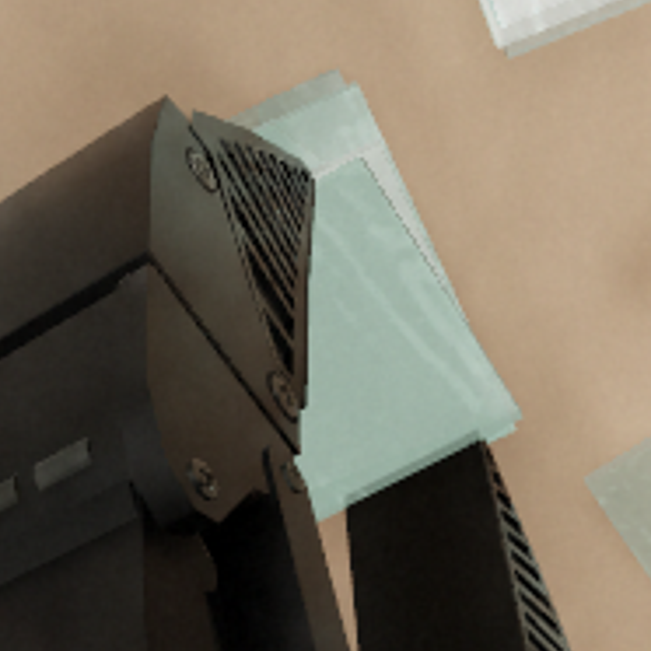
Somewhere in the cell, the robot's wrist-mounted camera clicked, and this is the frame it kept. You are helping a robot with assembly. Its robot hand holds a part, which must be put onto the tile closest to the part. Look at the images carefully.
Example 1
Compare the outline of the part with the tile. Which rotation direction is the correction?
Clockwise

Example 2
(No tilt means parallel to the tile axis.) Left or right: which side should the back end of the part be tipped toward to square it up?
Right
